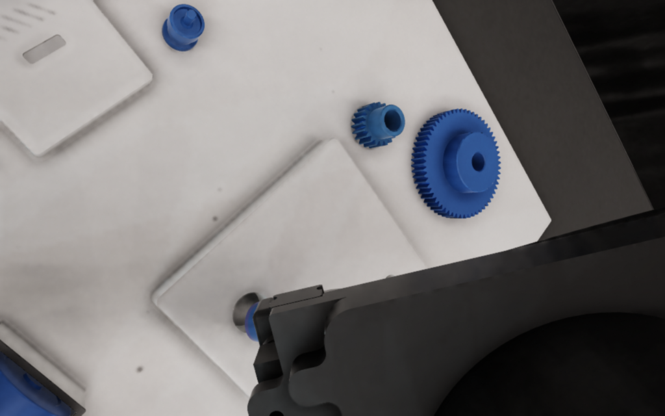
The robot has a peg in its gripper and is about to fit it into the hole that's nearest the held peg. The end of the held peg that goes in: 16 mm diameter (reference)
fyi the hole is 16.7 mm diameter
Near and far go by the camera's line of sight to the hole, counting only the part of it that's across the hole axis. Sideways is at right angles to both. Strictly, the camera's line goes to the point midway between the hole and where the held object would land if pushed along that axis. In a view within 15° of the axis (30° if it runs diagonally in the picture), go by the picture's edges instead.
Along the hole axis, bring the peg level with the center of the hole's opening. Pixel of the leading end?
(254, 318)
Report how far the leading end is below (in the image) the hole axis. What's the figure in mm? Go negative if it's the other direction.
2
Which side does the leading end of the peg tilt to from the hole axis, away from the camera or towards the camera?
Towards
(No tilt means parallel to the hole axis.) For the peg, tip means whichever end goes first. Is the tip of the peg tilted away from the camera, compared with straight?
No
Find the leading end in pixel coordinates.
(259, 321)
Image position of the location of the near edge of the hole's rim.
(236, 303)
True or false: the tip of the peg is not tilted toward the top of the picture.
True
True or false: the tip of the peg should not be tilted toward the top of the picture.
False
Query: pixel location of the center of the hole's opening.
(252, 312)
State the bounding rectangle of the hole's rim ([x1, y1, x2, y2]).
[233, 292, 271, 333]
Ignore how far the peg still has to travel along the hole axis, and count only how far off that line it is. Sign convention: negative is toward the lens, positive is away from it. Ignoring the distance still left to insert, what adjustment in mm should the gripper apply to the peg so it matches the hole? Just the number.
-2
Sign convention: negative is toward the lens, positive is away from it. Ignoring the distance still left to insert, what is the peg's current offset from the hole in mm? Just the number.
2
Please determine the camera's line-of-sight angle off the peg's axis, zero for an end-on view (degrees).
42
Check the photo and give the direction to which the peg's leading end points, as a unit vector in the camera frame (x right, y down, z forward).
[-0.78, 0.10, 0.62]
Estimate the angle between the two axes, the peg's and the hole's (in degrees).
22
